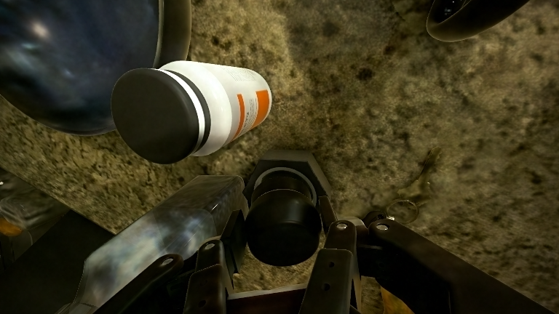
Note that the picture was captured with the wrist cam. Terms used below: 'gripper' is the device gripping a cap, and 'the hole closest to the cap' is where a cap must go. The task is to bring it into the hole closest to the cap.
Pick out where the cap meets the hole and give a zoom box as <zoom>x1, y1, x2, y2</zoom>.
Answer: <zoom>230, 150, 390, 310</zoom>
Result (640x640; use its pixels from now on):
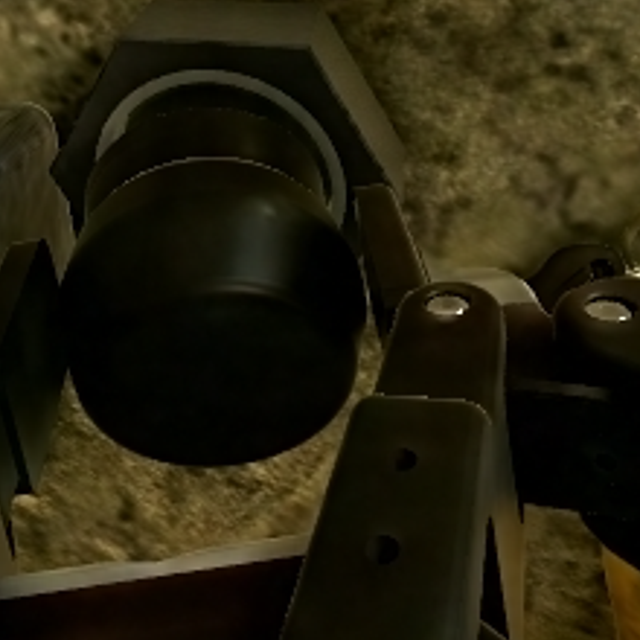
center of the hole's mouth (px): (216, 187)
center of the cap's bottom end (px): (204, 203)
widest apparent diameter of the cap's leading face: 239 px
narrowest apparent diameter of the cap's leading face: 180 px
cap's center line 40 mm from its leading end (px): (216, 377)
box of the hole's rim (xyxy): [107, 82, 332, 284]
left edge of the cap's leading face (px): (87, 179)
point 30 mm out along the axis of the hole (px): (181, 273)
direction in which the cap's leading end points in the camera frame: [-0.04, -0.50, 0.86]
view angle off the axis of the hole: 33.3°
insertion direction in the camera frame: [0.23, -0.34, 0.91]
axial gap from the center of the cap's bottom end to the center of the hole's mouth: 11.8 mm
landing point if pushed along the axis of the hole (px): (216, 174)

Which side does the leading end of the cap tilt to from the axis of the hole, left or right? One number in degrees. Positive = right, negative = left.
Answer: -17.8

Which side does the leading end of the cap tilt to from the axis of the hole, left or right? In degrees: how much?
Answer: left, 17.8°

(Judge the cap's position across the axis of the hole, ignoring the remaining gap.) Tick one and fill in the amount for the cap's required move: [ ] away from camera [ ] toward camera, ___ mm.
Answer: Away from camera, 3.2 mm

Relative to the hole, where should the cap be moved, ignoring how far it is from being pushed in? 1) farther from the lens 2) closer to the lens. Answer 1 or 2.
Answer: 1

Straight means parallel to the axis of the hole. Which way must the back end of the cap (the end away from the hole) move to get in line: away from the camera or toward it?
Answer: Toward it
